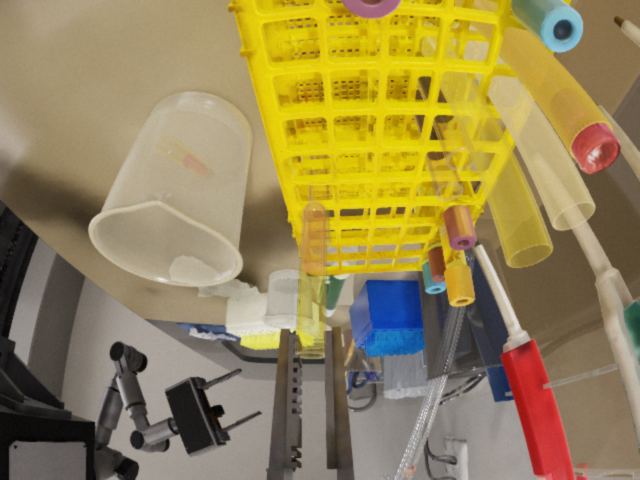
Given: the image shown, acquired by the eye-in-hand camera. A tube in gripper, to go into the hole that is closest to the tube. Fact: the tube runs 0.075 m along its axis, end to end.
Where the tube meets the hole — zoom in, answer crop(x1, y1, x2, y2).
crop(260, 170, 380, 290)
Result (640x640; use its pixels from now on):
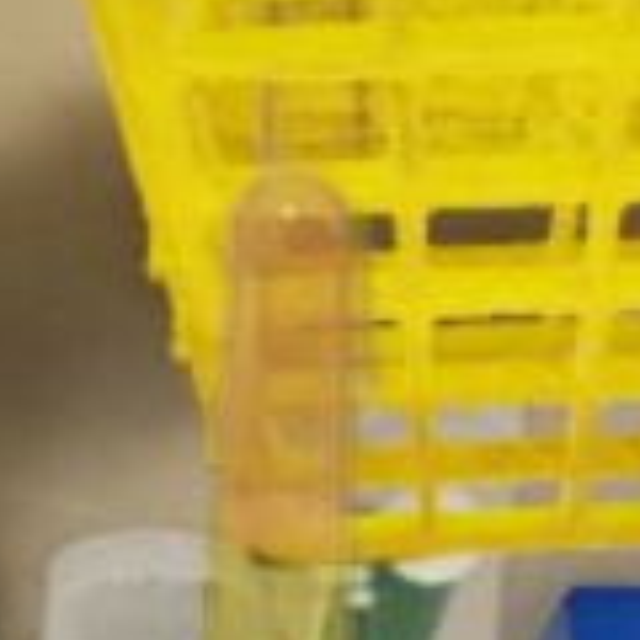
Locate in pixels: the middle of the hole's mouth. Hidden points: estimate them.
[296, 144]
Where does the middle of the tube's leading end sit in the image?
[294, 175]
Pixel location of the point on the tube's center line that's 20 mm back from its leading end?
[288, 355]
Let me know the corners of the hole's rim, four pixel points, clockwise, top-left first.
[190, 90], [385, 79], [394, 194], [216, 203]
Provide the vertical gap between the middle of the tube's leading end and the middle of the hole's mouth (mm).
1.6 mm
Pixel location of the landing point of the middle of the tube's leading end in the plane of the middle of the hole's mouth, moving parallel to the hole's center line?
[294, 162]
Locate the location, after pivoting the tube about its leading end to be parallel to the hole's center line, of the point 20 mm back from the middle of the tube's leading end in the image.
[293, 359]
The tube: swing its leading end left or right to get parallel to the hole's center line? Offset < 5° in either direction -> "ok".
ok
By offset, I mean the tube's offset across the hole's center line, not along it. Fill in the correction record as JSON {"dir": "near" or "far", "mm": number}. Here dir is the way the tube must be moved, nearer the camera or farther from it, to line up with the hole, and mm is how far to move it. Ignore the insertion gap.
{"dir": "near", "mm": 2.7}
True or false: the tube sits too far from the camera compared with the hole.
True
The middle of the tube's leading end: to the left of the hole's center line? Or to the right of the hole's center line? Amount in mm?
Left, 0.2 mm
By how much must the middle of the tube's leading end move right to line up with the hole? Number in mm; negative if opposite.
+0.2
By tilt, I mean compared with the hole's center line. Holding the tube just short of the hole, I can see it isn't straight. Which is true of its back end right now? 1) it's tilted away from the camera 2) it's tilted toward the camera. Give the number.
2
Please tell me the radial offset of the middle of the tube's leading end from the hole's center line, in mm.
2.7 mm
